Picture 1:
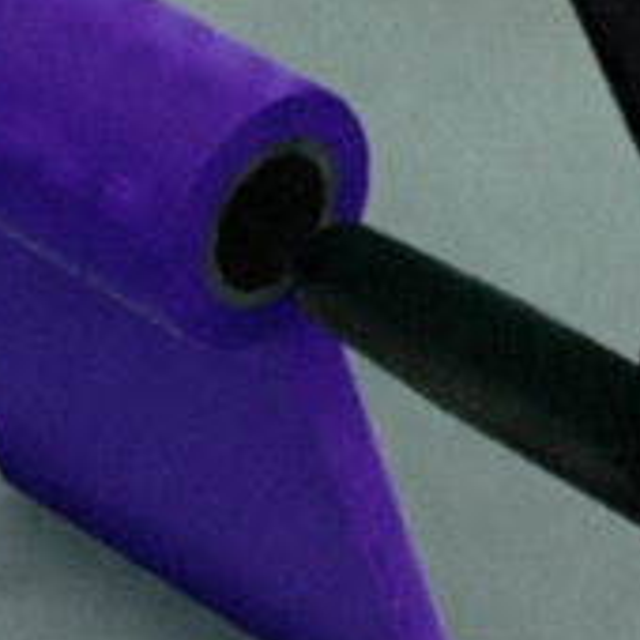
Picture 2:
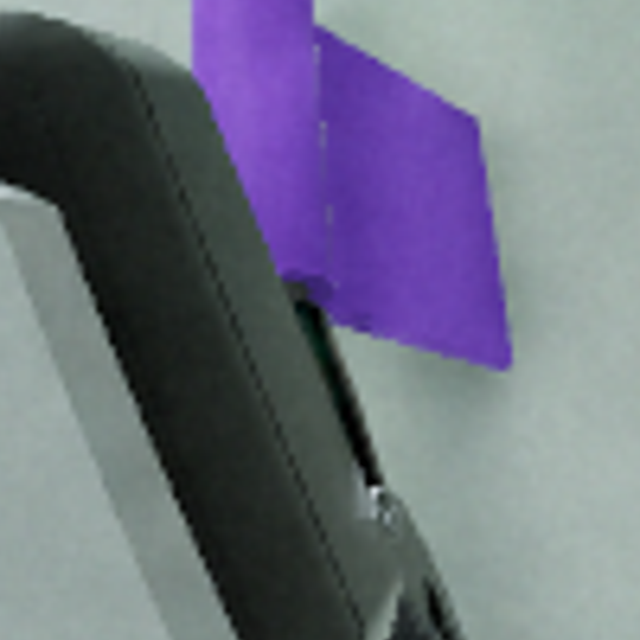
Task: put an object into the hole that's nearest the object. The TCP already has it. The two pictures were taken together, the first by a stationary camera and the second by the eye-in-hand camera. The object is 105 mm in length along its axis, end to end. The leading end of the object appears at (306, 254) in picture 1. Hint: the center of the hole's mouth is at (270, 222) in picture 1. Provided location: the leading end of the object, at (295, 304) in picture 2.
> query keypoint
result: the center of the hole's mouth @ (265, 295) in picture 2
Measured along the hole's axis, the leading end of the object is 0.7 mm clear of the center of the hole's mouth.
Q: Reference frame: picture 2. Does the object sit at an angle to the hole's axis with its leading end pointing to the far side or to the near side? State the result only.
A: Near side
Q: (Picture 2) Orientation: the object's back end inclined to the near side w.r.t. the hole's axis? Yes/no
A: No
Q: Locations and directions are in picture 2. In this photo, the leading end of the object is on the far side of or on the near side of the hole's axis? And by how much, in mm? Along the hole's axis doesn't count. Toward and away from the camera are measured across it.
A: 2.4 mm to the far side
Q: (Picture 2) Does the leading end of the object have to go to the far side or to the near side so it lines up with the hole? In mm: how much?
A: 2.4 mm to the near side
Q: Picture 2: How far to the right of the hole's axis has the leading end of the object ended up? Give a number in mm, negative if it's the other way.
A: 4.3
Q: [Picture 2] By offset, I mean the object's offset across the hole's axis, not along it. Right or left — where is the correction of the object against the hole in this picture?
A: Left
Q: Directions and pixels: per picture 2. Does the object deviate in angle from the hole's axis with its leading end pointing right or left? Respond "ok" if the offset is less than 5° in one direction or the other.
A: Left
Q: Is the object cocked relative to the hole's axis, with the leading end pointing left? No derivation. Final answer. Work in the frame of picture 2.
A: Yes
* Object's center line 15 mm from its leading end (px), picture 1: (471, 347)
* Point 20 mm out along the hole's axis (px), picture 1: (464, 333)
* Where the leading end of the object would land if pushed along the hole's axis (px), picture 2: (294, 299)
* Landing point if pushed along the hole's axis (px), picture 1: (300, 250)
